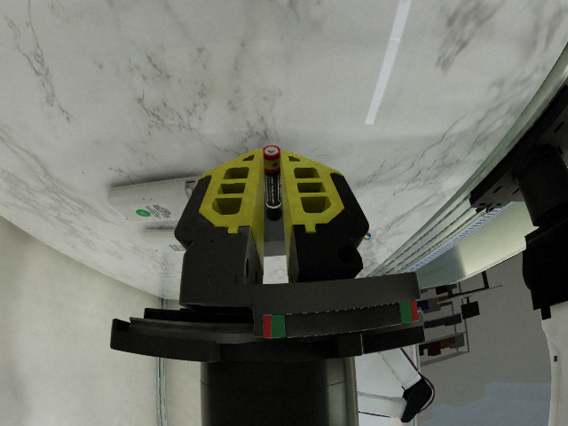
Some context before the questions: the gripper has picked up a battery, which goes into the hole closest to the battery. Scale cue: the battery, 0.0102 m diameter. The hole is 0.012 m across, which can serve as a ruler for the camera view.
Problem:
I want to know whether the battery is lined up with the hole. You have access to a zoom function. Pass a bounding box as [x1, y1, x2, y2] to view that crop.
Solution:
[220, 160, 320, 260]
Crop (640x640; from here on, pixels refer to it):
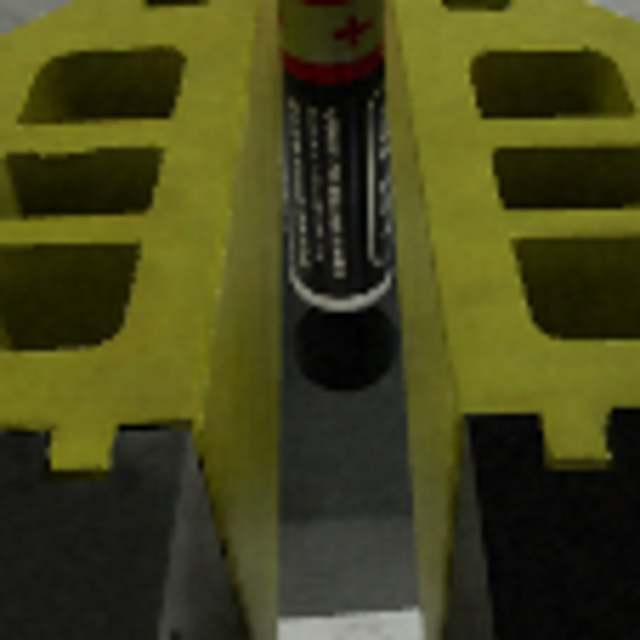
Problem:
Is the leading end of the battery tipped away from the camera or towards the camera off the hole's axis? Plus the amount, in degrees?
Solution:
10° towards
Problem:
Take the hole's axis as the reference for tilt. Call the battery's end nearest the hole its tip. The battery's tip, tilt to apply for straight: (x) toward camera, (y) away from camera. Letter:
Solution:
y
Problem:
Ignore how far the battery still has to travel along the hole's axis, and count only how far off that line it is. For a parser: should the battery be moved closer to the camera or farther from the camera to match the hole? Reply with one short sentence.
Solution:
It should be moved farther from the camera.
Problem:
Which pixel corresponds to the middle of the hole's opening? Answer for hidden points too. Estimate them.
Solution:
[344, 344]
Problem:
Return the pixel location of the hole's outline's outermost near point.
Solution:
[348, 392]
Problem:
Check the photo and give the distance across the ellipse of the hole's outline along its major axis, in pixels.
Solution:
107
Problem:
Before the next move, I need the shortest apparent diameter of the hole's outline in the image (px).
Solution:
95
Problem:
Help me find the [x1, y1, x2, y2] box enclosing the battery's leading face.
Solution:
[292, 239, 392, 316]
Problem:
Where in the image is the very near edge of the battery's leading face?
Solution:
[345, 316]
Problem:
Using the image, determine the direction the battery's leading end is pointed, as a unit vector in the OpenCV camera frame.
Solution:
[0.00, 0.60, 0.80]
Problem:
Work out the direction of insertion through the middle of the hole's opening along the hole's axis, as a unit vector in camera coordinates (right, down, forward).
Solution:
[0.00, 0.45, 0.89]
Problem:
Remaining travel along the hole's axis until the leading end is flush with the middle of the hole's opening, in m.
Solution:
0.0188 m
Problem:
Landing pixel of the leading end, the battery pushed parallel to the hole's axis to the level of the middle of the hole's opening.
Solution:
[348, 359]
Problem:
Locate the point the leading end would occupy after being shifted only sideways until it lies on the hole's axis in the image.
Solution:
[338, 260]
